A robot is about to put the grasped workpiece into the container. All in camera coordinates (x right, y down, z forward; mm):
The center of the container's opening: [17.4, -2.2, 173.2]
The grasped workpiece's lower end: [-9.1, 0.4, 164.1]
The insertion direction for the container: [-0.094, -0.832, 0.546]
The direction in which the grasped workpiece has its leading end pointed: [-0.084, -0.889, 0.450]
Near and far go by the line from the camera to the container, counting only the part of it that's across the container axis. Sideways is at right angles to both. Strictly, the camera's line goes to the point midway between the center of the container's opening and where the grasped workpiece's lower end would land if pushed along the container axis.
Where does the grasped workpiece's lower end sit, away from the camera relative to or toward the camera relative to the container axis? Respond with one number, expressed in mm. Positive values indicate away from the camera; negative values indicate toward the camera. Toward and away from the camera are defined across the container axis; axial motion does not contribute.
-9
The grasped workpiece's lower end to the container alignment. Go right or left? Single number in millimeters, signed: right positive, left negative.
26
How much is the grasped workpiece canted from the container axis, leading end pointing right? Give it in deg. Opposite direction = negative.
1
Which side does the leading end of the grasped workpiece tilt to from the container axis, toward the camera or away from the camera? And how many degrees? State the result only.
toward, 6 degrees
